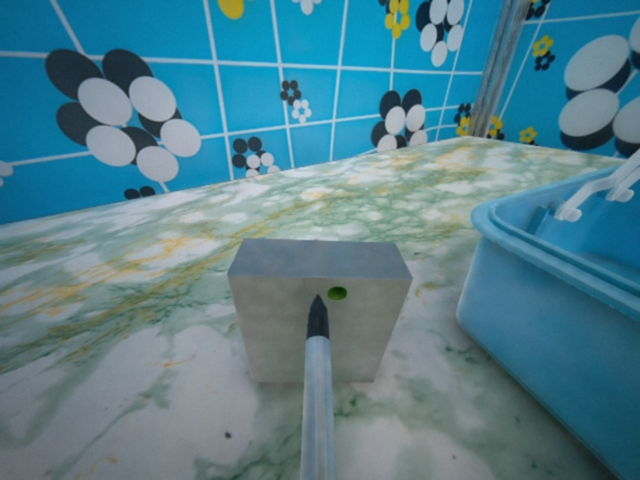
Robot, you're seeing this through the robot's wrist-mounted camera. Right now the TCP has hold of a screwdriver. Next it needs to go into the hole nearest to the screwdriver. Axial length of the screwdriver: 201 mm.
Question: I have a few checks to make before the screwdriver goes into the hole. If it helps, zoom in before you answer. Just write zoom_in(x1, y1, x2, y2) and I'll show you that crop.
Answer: zoom_in(250, 220, 380, 350)
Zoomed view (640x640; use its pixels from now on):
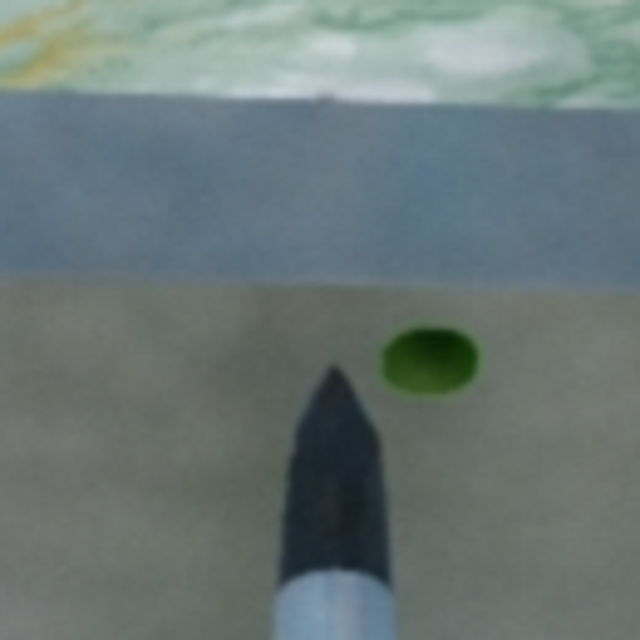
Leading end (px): (333, 370)
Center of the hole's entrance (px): (430, 362)
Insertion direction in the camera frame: [-0.02, -0.56, 0.83]
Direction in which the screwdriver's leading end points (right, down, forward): [-0.01, -0.58, 0.82]
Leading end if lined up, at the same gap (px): (437, 433)
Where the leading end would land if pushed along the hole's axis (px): (332, 300)

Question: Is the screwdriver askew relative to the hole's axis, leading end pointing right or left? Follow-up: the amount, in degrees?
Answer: 0°

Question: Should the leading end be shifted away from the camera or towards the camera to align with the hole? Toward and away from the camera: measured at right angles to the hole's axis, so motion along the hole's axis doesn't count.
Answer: Away

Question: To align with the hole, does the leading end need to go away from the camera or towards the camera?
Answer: Away

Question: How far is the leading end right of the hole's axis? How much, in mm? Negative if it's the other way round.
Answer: -6.3

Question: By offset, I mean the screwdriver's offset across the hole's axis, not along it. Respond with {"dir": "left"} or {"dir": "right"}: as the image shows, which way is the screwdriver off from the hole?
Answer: {"dir": "left"}
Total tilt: 1°
